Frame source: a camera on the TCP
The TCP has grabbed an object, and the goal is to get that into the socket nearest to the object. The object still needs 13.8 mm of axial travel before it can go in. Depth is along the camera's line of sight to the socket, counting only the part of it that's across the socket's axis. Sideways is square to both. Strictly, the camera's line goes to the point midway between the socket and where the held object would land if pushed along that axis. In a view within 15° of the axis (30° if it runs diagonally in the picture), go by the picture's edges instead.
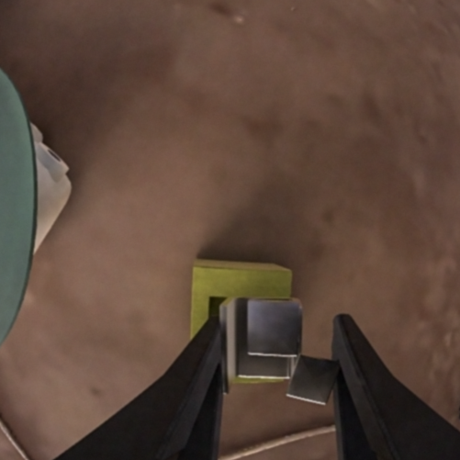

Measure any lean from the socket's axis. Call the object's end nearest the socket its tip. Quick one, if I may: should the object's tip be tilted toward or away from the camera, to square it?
Toward
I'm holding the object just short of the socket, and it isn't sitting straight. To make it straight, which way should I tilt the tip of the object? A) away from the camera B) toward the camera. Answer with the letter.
B
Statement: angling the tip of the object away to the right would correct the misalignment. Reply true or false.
false
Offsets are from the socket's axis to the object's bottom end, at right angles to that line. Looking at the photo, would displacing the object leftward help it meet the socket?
Yes
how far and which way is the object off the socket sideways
7.6 mm right
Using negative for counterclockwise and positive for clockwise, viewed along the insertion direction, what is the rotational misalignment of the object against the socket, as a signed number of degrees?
-2.9°
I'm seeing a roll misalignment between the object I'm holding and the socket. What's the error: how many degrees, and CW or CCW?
2.9° CCW
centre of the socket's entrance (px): (240, 335)
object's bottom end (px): (263, 337)
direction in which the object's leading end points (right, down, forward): [0.02, 0.17, 0.98]
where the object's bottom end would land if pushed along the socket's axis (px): (256, 327)
